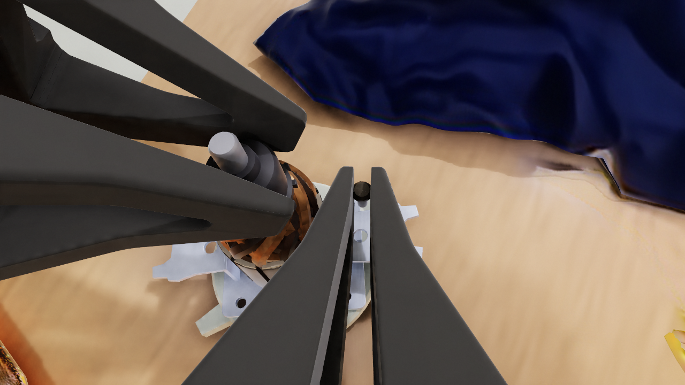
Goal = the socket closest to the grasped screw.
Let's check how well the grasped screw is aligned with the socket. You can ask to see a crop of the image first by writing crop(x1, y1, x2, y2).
crop(320, 160, 420, 260)
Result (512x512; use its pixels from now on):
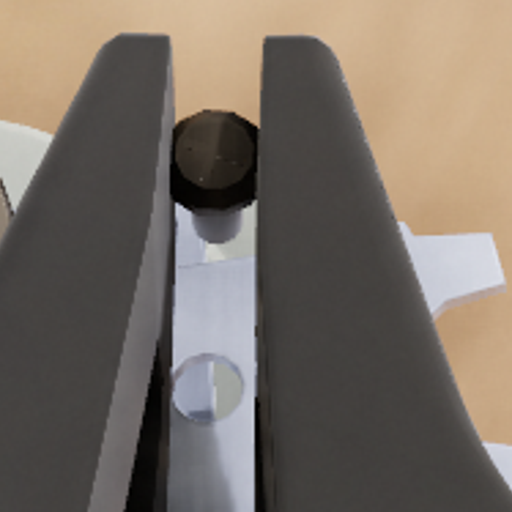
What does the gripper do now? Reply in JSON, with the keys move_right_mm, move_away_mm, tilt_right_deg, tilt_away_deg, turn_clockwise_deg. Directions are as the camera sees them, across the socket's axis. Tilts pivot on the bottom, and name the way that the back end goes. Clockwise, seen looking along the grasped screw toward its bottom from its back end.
{"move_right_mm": -2.4, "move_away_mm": -4.1, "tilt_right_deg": -3, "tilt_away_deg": 4, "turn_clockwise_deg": 0}
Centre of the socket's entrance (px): [206, 387]
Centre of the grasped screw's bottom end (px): [217, 223]
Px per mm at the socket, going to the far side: 16.2
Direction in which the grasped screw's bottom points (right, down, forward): [0.06, 0.38, 0.92]
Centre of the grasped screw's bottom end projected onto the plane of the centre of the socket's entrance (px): [234, 314]
